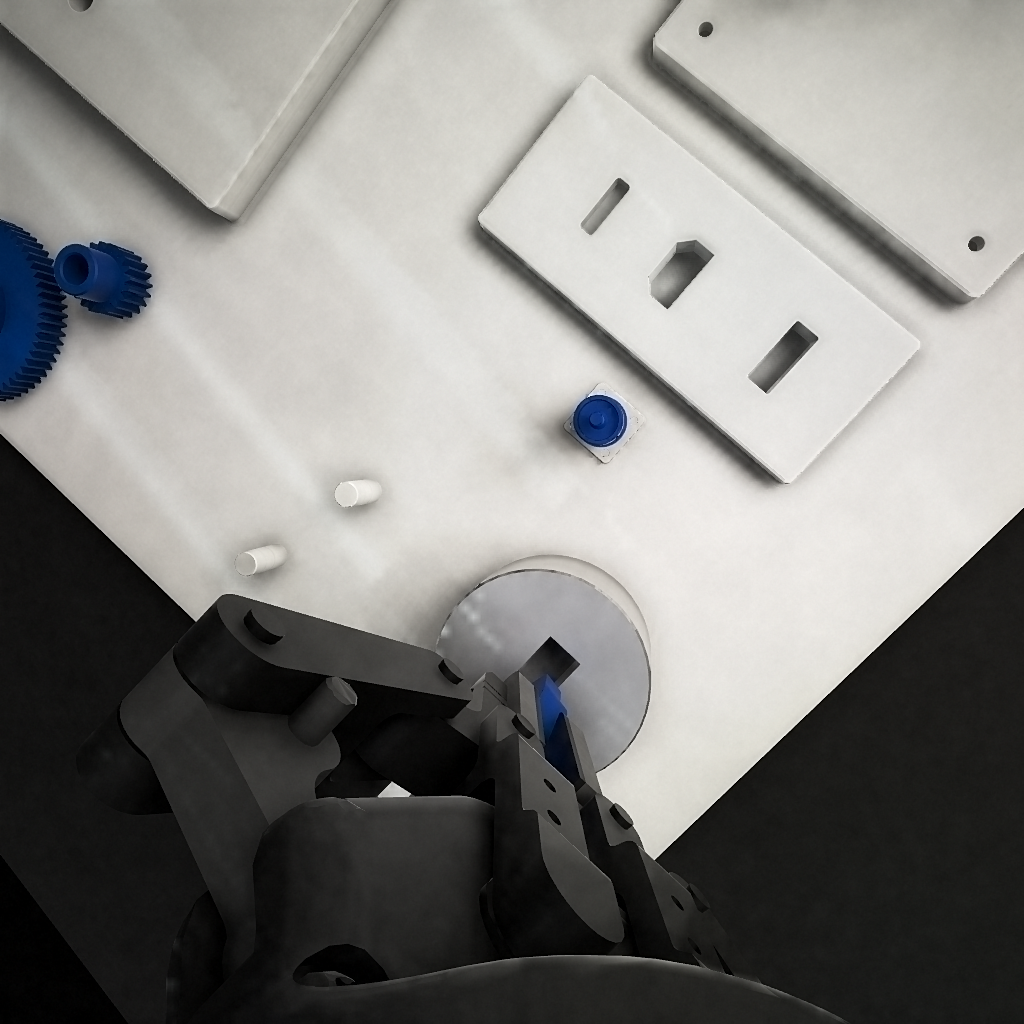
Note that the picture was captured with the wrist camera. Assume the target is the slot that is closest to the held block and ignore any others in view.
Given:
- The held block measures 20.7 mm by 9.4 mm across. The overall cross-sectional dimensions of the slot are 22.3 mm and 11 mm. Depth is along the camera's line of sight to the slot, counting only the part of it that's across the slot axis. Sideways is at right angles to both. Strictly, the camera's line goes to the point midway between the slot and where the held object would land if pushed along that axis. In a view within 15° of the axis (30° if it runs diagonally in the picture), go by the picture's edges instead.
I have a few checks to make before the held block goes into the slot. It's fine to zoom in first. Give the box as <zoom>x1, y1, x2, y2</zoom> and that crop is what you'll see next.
<zoom>420, 610, 610, 800</zoom>
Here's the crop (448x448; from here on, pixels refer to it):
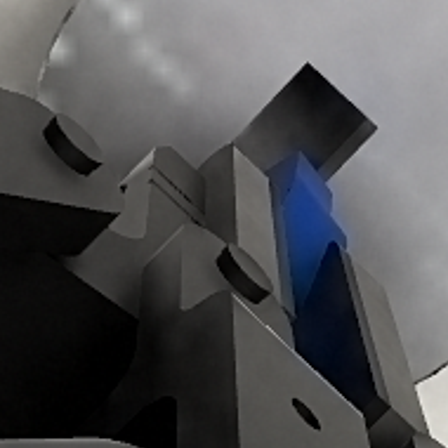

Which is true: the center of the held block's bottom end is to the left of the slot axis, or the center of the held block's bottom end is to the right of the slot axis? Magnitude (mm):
left, 0.2 mm

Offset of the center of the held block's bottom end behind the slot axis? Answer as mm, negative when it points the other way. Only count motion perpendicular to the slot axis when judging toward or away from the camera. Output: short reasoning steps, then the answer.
Leading end at (251, 212), slot at (278, 161)
Gap along the axis ≈ 4.9 mm
Pushed straight in, it lands at (259, 198)
Its miss has a component of 41.5 px away from the viewer
Scale that way ≈ 8.23 px/mm
Offset = 41.5 / 8.23 = 5.0 mm
=> +5.0

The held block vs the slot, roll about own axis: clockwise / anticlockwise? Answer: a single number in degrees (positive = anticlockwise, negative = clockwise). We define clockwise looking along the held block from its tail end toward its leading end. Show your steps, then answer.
Across its leading end, its midline runs from (234, 190) to (268, 234)
Matched to the slot, that would run from (230, 194) to (273, 231)
So it's rolled about 13° clockwise
=> -13

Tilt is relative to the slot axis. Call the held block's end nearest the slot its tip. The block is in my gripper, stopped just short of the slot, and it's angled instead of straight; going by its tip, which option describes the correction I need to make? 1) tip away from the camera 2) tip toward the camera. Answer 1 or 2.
1

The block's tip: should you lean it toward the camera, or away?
away

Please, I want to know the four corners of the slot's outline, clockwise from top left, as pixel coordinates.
(307, 61), (378, 128), (250, 260), (181, 195)

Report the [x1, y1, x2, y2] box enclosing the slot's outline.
[181, 61, 378, 260]

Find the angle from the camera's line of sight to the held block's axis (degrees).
27°

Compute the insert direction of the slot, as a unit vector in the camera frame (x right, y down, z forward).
[0.19, -0.09, 0.98]

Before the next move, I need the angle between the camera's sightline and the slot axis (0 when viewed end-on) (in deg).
20°

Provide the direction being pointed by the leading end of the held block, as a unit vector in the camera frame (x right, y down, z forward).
[0.10, -0.20, 0.97]
